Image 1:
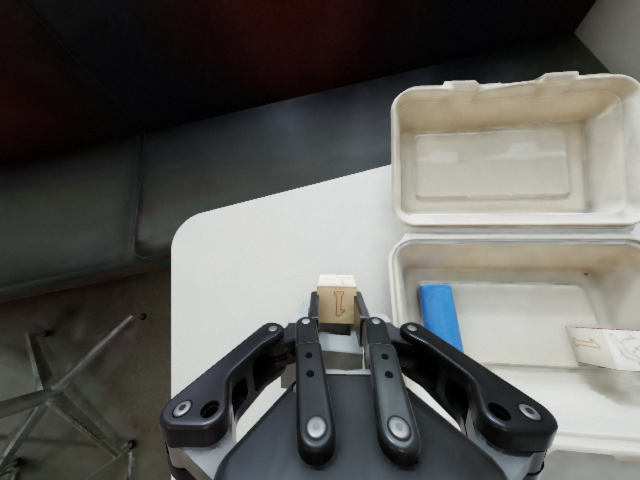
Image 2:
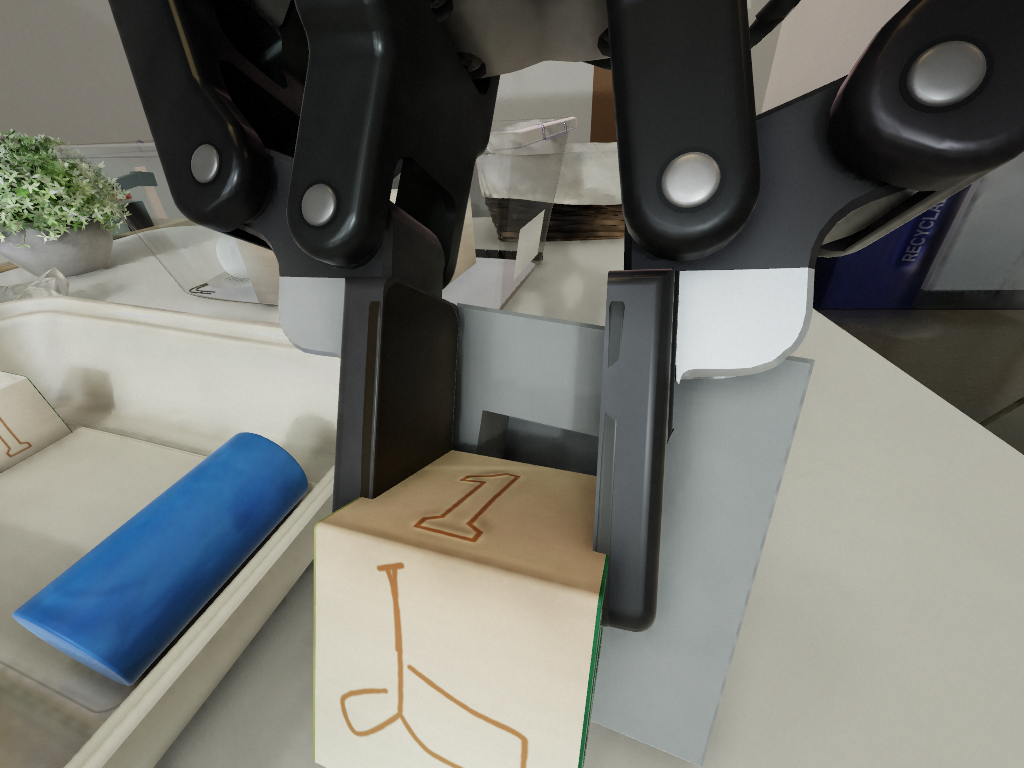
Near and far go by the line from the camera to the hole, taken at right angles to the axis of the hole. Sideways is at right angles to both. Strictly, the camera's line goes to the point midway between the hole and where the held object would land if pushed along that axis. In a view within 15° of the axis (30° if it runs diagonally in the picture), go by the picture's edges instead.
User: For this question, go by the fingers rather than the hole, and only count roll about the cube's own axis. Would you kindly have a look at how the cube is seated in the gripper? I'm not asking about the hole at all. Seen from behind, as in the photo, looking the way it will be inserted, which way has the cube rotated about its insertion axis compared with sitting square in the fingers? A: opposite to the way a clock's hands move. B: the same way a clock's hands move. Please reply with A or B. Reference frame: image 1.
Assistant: B
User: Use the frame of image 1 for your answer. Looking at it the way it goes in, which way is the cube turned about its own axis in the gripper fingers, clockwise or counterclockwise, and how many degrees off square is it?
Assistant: 3° clockwise
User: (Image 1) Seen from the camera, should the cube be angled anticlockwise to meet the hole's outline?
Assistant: No
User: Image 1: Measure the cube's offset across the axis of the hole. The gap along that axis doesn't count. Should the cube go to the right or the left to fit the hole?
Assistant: It should go to the left.
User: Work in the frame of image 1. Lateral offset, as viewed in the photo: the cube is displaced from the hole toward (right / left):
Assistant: Right
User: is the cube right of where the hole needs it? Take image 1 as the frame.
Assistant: yes
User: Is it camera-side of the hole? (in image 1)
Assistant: No.
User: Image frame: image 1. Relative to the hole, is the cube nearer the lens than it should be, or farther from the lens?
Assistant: Farther
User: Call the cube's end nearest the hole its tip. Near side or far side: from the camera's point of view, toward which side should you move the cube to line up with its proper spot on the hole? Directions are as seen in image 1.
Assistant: Near side
